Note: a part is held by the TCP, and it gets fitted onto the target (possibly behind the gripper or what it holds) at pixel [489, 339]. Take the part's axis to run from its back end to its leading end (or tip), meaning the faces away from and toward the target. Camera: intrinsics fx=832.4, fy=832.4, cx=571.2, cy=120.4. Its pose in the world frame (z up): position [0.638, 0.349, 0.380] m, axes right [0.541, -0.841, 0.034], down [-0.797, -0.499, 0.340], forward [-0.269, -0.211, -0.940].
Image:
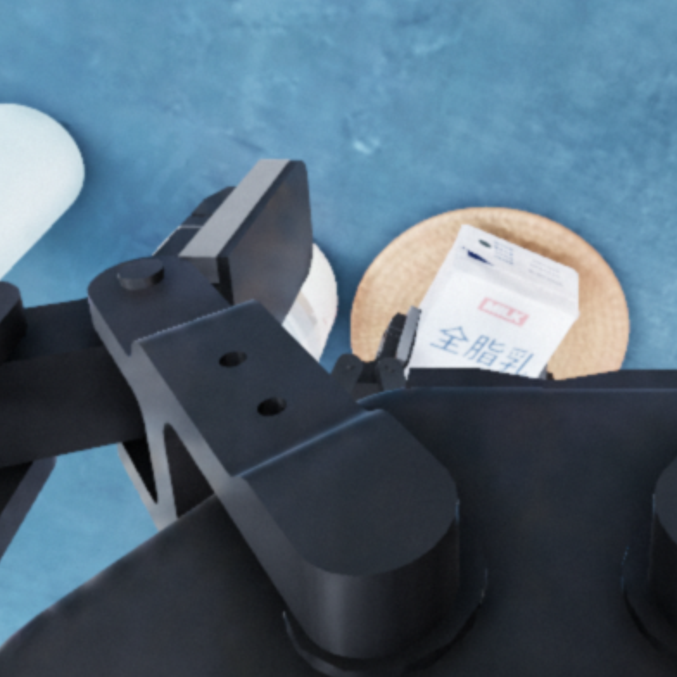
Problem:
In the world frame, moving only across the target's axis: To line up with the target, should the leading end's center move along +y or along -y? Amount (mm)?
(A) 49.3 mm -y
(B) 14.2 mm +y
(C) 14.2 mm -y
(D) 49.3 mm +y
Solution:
C
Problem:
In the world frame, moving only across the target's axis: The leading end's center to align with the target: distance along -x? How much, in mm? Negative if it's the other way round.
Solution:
13.2
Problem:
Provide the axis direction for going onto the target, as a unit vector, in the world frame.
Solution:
[0.00, 0.00, -1.00]
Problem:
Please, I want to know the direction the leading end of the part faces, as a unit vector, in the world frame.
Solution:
[0.11, 0.03, -0.99]
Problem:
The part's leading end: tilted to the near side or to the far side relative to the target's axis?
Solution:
Near side
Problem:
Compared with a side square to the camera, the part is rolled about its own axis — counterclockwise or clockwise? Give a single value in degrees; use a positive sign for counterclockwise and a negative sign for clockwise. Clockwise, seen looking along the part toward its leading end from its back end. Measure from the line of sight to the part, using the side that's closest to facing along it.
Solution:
-17.4
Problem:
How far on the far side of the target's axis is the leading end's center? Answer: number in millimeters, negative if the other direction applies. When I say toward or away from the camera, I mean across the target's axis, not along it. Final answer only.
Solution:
-17.9
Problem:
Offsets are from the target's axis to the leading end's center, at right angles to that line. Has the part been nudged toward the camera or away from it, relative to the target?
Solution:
Toward it
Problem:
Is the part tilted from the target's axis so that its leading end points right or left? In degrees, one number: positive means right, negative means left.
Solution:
1.4
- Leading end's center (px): (478, 319)
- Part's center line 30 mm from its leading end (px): (471, 358)
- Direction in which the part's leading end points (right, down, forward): [0.01, -0.44, 0.90]
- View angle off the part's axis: 40.1 degrees
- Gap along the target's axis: 9.2 mm
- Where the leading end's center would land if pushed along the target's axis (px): (479, 310)
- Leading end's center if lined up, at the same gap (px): (488, 348)
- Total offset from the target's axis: 19.4 mm
